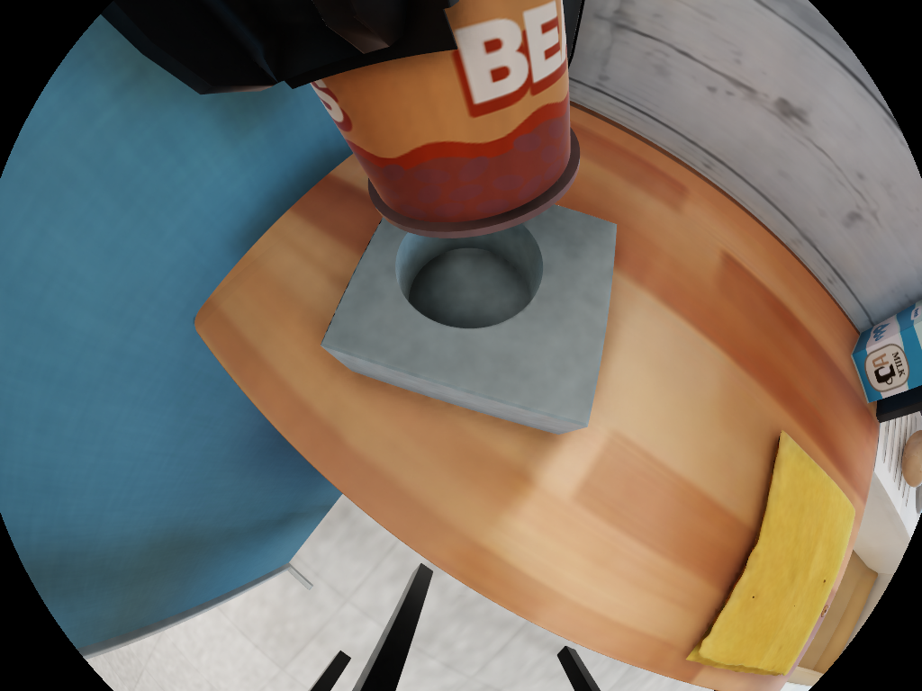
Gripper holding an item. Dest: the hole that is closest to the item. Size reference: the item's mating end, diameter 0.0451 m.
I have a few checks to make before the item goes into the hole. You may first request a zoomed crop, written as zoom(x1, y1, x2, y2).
zoom(250, 0, 690, 440)
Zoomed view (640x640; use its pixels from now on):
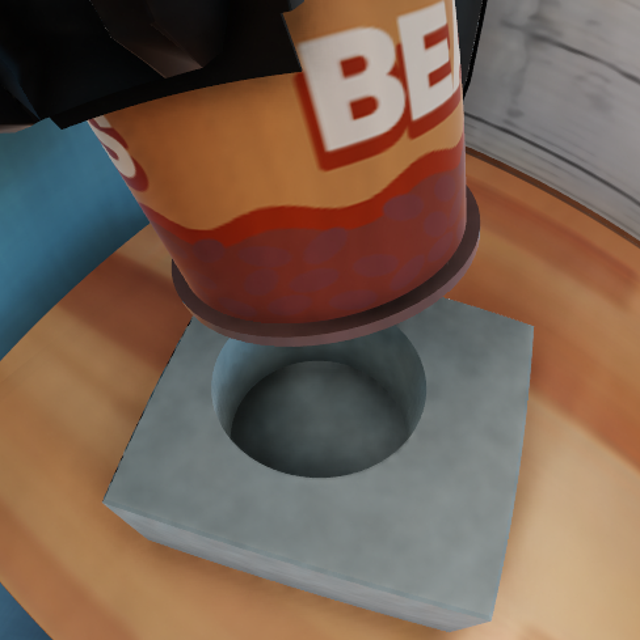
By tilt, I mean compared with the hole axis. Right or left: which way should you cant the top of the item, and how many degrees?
Right, 12 degrees
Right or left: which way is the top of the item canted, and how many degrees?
Left, 12 degrees
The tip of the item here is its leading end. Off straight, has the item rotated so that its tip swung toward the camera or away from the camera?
Toward the camera
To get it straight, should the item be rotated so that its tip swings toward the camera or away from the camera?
Away from the camera
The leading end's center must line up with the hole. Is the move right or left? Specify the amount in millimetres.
left, 0.1 mm
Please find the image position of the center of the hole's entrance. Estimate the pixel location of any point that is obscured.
(319, 377)
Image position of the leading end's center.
(321, 227)
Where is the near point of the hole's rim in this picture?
(317, 478)
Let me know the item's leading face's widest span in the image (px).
307 px
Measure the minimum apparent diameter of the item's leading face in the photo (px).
185 px
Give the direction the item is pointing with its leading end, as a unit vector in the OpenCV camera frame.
[0.23, 0.34, 0.91]
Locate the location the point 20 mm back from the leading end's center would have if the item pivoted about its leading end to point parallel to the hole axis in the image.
(321, 108)
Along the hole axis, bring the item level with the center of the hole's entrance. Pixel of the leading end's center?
(319, 375)
